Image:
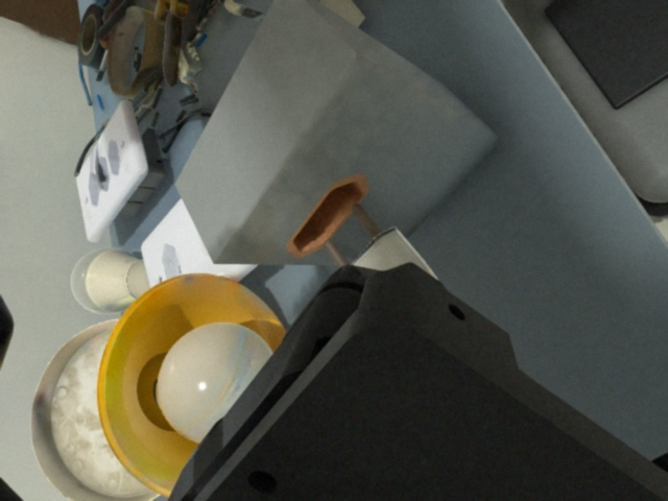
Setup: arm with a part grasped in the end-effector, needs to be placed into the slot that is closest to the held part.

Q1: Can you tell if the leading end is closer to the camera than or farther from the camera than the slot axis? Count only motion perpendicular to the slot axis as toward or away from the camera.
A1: Farther
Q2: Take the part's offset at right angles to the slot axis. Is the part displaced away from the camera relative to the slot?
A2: Yes
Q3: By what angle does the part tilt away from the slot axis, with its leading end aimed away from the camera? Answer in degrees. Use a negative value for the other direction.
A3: -1.7
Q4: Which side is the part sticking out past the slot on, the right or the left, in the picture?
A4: right
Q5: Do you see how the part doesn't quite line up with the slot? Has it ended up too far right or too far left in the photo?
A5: It's ended up too far right.
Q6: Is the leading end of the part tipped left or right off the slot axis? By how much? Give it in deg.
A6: Left, 2.4°
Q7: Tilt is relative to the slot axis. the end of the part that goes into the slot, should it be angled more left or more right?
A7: right
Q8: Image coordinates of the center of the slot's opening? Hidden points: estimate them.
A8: (327, 218)
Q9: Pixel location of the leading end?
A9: (339, 223)
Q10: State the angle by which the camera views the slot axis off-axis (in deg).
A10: 58.7°
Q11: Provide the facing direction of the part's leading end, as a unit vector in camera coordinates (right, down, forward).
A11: [-0.54, -0.72, 0.44]
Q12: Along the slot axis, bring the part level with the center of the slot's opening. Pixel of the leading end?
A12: (337, 220)
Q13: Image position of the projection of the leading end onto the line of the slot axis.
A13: (329, 222)
